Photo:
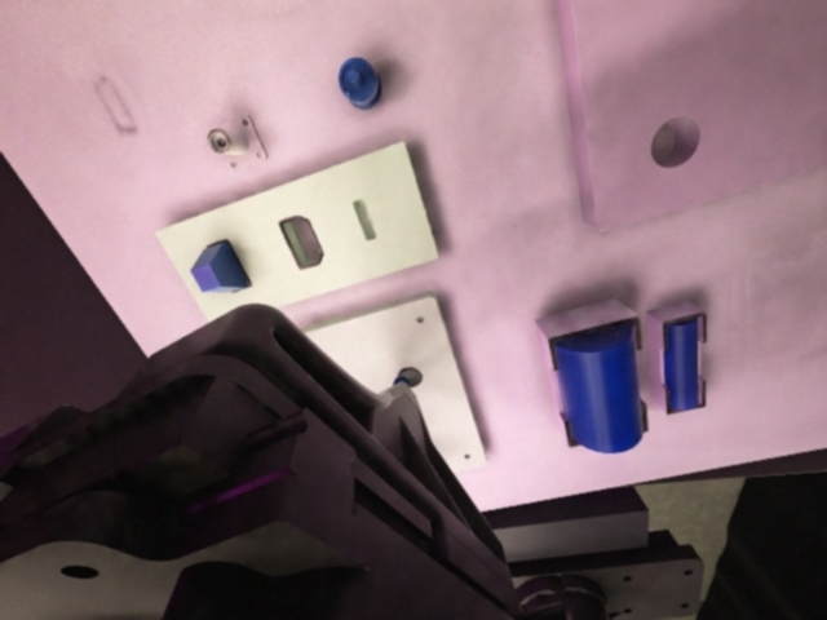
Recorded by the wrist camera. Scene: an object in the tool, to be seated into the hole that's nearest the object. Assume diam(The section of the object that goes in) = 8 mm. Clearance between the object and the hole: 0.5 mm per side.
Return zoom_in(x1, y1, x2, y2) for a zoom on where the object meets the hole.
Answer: zoom_in(320, 340, 450, 470)
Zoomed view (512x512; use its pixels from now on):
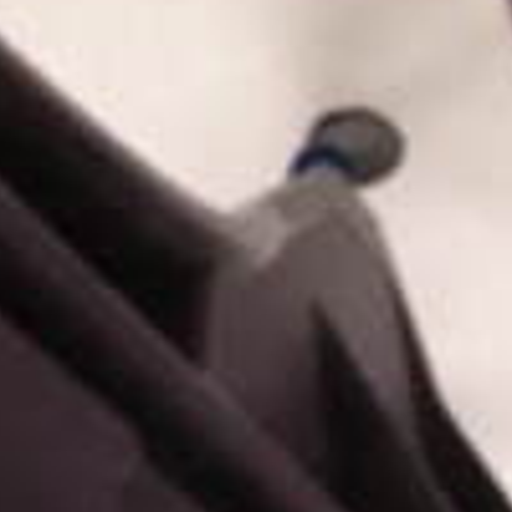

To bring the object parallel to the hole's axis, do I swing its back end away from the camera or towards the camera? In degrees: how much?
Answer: Can't tell exactly from this view: somewhere between 10° towards and 25° away. I'd look again from closer, or from another side.

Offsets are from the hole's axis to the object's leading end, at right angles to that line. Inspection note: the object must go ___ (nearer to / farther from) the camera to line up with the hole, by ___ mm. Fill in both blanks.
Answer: Nearer to, 2.7 mm

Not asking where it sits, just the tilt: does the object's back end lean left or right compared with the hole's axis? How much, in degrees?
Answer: Unclear from this view: somewhere between 33° left and 1° right. A closer look or another angle would help.

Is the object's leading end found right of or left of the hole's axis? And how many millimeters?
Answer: Left, 4.0 mm

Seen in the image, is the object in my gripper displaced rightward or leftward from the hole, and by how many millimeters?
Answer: Leftward, 4.0 mm
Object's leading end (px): [321, 170]
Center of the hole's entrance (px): [354, 148]
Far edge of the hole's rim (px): [351, 177]
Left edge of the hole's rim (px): [319, 145]
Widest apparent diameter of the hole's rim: 70 px
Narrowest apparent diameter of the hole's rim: 58 px
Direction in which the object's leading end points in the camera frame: [0.10, -0.25, 0.96]
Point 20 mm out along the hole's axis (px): [347, 246]
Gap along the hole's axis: 1.8 mm
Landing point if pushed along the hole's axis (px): [322, 162]
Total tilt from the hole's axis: 9°
